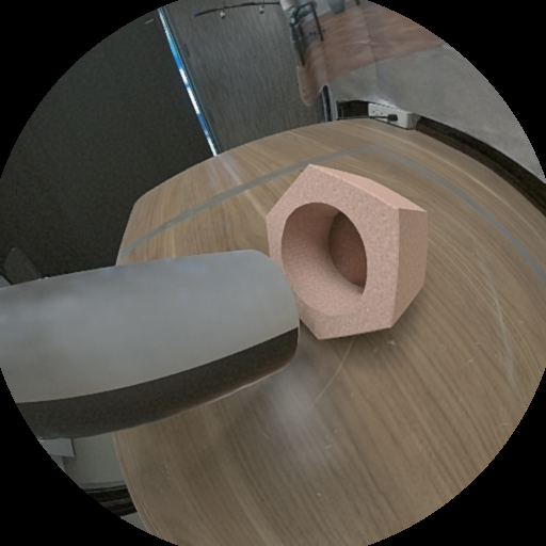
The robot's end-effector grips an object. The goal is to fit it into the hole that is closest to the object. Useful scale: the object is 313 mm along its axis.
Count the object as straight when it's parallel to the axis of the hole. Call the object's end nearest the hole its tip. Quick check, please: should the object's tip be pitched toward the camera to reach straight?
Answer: Yes
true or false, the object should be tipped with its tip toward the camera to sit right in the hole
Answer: true
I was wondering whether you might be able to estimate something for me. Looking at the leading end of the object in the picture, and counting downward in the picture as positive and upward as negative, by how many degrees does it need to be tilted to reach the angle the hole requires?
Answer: -4°
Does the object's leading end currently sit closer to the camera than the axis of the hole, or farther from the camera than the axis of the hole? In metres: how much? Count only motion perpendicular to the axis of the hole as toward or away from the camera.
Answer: Farther, 0.0107 m
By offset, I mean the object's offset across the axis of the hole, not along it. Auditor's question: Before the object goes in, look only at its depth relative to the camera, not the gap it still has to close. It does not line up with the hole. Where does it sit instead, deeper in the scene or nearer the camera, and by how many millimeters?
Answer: Deeper in the scene, 10.7 mm
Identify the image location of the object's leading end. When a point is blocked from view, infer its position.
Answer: x=258, y=310
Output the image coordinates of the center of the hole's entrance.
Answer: x=316, y=260
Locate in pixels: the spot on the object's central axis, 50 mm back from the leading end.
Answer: x=120, y=346
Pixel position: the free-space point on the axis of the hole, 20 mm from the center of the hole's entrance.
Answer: x=279, y=271
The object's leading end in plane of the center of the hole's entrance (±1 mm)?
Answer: No
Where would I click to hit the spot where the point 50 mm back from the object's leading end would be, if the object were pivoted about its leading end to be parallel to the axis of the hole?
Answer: x=126, y=356
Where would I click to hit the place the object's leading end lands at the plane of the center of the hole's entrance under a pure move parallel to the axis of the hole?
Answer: x=309, y=290
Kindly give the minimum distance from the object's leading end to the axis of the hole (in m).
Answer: 0.0154 m
